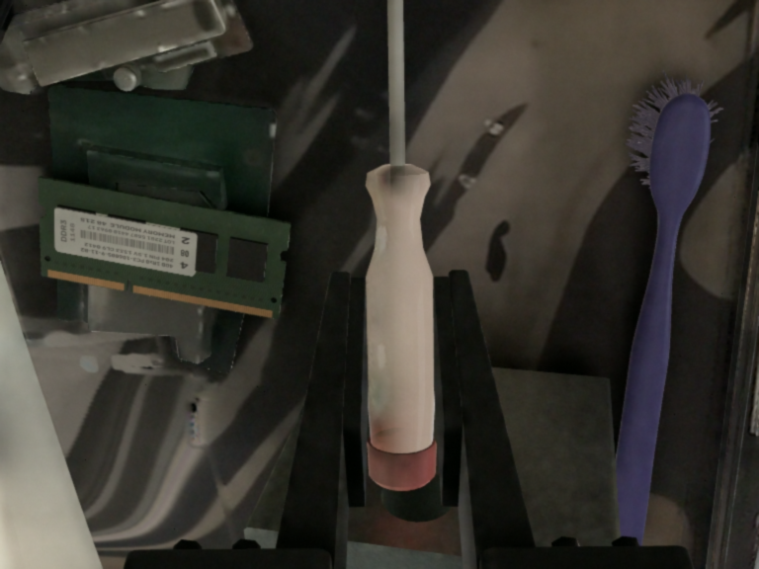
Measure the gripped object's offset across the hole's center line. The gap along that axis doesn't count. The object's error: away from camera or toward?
Toward the camera.
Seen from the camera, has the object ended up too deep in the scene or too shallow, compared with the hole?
Too shallow
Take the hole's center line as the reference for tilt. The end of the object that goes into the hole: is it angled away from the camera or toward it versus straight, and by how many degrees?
Toward the camera, 15°
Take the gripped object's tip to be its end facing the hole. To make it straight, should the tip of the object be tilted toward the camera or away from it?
The tip should be tilted 15° away from the camera.
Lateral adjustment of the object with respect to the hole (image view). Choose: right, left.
Right
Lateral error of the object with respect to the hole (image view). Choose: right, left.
Left
